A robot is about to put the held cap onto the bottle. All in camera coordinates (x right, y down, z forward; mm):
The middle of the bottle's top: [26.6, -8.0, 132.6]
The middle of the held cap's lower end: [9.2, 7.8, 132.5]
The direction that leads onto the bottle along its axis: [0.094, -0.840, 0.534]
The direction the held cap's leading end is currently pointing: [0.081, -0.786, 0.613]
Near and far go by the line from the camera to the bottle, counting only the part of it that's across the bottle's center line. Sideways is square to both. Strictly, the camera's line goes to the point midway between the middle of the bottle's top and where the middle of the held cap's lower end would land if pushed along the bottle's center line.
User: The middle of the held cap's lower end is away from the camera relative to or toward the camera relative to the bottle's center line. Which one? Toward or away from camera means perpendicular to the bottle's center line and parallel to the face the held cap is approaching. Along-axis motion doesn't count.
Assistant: away
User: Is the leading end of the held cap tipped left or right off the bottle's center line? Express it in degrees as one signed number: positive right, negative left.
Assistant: -1
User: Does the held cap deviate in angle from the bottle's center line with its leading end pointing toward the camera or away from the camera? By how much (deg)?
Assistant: away, 5 degrees
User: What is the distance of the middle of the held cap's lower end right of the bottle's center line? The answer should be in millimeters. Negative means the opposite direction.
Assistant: -16.8
